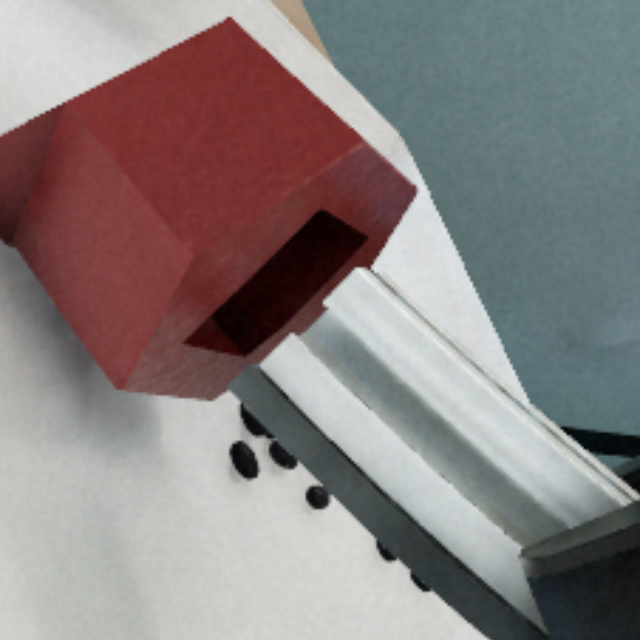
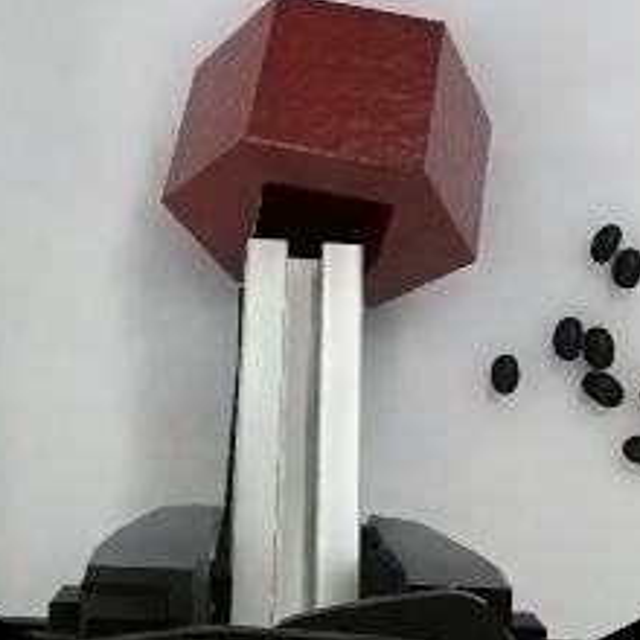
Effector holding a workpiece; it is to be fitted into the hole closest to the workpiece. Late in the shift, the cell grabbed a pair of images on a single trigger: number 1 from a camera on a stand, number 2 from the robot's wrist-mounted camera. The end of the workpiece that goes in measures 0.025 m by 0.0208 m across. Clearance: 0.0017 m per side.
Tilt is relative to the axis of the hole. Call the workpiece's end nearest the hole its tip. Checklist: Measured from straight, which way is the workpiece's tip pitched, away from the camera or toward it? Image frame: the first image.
The tip is pitched 8° toward the camera.

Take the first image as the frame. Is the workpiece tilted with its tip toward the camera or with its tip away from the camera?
It's tilted 8° with its tip toward the camera.

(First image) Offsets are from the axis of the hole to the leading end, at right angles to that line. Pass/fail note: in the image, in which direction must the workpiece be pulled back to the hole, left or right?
Right

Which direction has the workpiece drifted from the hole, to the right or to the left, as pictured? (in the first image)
It has drifted to the left.

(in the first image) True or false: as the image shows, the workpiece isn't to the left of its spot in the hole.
False

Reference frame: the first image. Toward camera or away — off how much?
2.2 mm toward the camera.

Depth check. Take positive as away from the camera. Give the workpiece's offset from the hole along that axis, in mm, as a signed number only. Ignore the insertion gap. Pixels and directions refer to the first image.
-2.2
